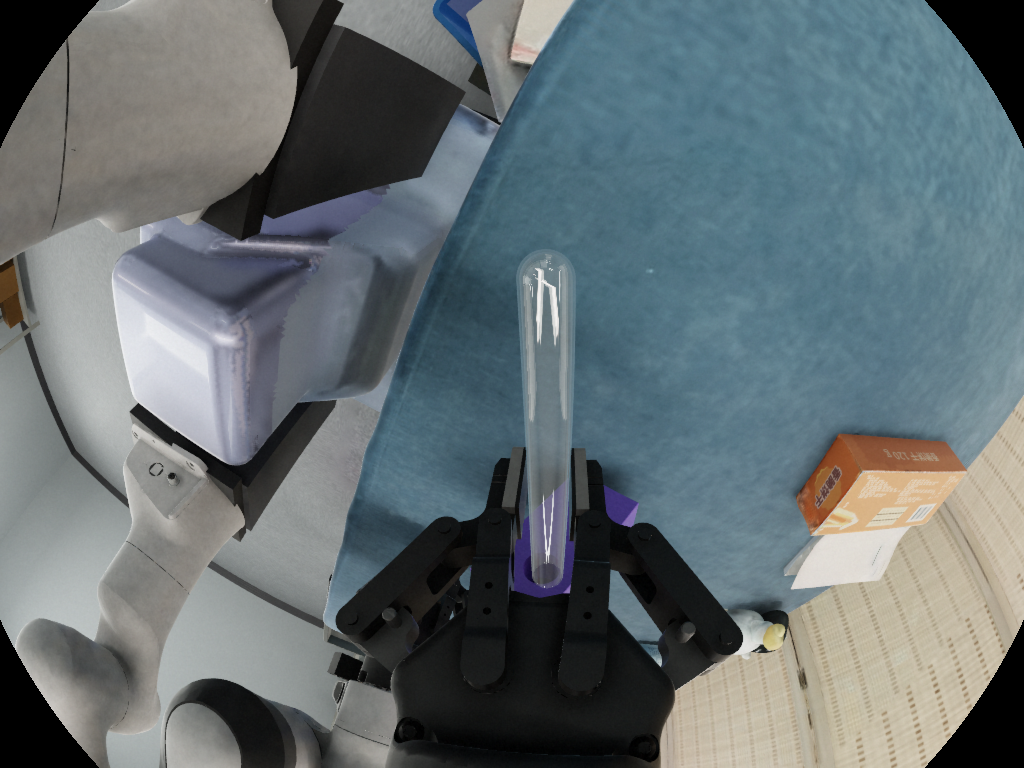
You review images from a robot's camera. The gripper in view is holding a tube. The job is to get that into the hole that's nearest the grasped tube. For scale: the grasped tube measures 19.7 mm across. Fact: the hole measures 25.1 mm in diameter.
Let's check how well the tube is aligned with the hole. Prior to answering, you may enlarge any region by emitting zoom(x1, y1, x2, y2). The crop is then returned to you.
zoom(480, 500, 600, 620)
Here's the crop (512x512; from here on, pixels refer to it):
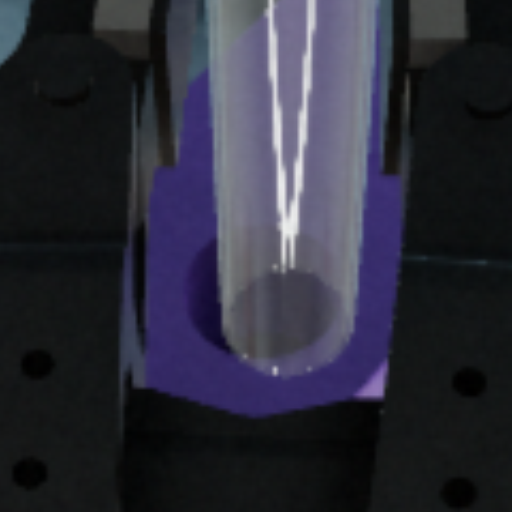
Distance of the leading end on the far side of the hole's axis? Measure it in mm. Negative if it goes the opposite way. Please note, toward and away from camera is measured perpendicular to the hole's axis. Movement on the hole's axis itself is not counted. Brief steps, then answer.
Leading end at (288, 320), hole at (263, 289)
Gap along the axis ≈ 6.3 mm
Pushed straight in, it lands at (288, 339)
Its miss has a component of 50.6 px nearer to the camera
Scale that way ≈ 5.47 px/mm
Offset = 50.6 / 5.47 = 9.3 mm
Answer: -9.3
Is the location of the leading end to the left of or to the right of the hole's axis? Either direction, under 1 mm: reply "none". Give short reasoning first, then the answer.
Leading end at (288, 320), hole at (263, 289)
Gap along the axis ≈ 6.3 mm
Pushed straight in, it lands at (288, 339)
Its miss has a component of 24.0 px to the right
Scale that way ≈ 6.49 px/mm
Offset = 24.0 / 6.49 = 3.7 mm
Answer: Right
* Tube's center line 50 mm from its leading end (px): (290, 135)
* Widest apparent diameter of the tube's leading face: 132 px
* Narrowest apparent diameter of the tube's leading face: 110 px
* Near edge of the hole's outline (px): (263, 358)
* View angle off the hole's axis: 30 deg
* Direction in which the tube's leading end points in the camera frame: [0.06, 0.84, 0.54]
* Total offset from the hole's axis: 10.0 mm
